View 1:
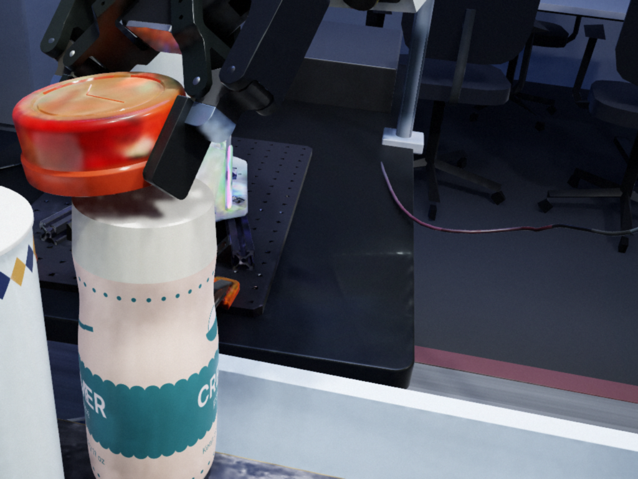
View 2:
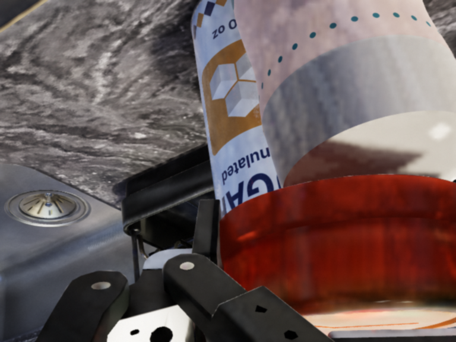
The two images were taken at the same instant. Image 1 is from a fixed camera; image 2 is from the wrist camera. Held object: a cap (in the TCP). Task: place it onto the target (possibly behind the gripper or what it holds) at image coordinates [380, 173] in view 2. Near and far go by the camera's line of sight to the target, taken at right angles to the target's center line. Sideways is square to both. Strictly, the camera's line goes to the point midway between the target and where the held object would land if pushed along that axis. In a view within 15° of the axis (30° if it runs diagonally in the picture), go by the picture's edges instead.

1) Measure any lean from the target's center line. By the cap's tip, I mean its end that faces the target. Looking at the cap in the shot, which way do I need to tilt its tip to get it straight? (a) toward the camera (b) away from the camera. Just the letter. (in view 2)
b

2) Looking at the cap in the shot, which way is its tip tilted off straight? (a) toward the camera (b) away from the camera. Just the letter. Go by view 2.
a

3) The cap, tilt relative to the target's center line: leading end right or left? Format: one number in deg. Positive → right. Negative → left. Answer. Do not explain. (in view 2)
+8
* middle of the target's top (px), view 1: (144, 194)
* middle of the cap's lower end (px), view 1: (114, 160)
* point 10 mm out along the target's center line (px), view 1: (143, 174)
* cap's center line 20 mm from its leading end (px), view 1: (105, 117)
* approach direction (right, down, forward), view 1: [-0.09, 0.87, 0.48]
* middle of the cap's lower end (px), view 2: (341, 223)
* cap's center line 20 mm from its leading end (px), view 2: (350, 288)
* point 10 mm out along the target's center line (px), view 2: (390, 201)
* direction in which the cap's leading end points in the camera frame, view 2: [-0.04, -0.91, 0.42]
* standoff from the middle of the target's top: 13.0 mm
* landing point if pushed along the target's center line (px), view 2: (331, 186)
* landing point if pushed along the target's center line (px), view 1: (116, 186)
